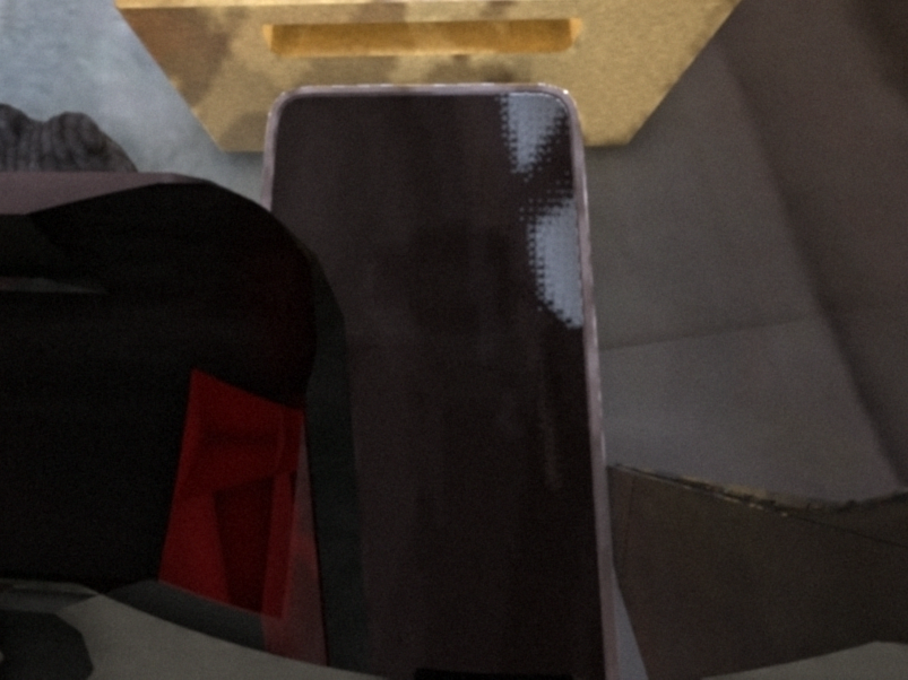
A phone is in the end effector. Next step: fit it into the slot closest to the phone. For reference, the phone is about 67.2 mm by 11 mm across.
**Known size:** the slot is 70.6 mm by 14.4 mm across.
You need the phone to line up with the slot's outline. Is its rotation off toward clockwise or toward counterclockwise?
It's off toward counterclockwise.

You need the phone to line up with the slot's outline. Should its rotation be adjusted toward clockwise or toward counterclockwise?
It should be adjusted toward clockwise.

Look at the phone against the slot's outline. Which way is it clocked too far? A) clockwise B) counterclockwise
B

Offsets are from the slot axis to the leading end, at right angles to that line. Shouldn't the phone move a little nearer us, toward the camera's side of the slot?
Yes

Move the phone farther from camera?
No

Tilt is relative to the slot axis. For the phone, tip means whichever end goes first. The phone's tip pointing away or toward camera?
toward

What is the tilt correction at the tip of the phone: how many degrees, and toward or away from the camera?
5° away from the camera

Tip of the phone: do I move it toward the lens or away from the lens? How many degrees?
Away from the lens, 5°
